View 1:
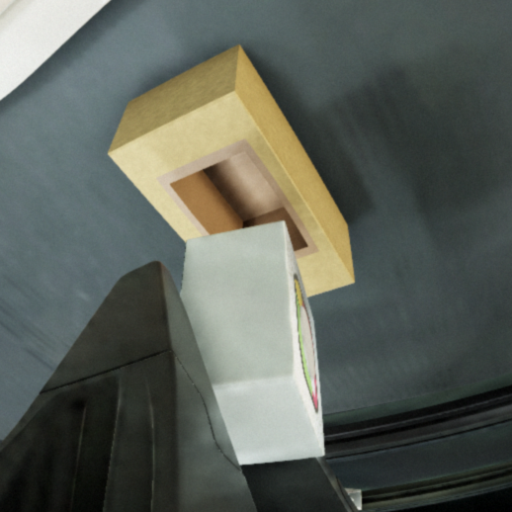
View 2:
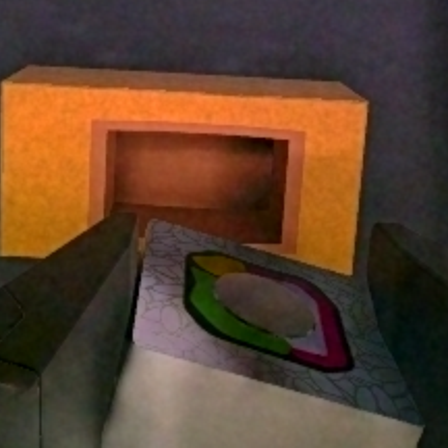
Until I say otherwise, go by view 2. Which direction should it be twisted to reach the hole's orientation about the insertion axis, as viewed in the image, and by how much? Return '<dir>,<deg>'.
counterclockwise,13.6
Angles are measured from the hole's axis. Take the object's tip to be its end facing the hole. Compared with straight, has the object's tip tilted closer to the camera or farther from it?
Closer to the camera.
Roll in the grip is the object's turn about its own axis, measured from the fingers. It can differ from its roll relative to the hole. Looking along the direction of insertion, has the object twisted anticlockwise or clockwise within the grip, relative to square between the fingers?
clockwise
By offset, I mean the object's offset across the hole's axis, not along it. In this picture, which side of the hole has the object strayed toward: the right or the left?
It has strayed toward the right.
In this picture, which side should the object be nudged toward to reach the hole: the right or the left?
It should be nudged toward the left.
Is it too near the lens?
No
